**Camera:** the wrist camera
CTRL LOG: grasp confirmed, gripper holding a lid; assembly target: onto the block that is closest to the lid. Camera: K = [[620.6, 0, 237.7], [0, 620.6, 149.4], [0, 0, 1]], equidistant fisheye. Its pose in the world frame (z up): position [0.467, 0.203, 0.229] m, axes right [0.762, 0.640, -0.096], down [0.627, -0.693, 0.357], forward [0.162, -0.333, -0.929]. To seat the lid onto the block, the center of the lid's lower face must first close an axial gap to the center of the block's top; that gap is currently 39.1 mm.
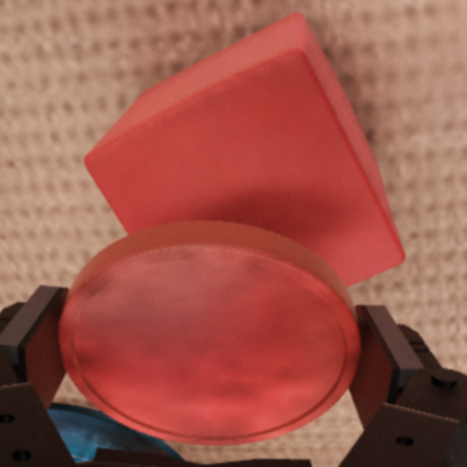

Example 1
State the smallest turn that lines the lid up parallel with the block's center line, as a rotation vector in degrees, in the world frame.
[-3, -9, 0]

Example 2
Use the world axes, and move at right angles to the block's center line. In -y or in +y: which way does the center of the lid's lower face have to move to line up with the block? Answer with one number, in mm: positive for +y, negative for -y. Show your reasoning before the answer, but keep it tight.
Move right ≈ 2.3 mm, along [0.87, 0.50, 0.00]
Move away from the camera ≈ -15.0 mm, along [0.50, -0.87, 0.00]
y: 2.3 × 0.5 + -15.0 × -0.87 = 14.2 mm
Final answer: 14.2

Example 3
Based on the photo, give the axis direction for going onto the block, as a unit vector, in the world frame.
[0.00, 0.00, -1.00]

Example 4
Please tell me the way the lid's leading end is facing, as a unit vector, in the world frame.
[-0.16, 0.06, -0.99]

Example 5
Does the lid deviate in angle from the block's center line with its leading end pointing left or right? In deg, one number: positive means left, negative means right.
6

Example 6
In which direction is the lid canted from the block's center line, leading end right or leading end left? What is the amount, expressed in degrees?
left, 6 degrees

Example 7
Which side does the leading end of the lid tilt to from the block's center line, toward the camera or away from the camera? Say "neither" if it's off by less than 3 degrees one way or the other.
toward

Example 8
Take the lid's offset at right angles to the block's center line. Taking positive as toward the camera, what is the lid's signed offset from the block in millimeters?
-15.0 mm

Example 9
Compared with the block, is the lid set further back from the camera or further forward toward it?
Further back

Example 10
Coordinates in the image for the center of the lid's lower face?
[209, 337]

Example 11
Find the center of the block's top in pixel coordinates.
[244, 213]

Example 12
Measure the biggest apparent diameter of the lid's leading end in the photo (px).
292 px

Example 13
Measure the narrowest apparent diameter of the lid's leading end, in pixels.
201 px

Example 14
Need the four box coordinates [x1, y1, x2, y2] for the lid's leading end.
[64, 220, 356, 421]

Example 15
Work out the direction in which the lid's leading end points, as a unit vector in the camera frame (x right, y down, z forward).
[0.01, -0.49, 0.87]

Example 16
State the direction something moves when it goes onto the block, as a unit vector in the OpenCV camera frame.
[0.10, -0.36, 0.93]

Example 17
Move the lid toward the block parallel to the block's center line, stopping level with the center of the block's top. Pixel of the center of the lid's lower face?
[227, 256]
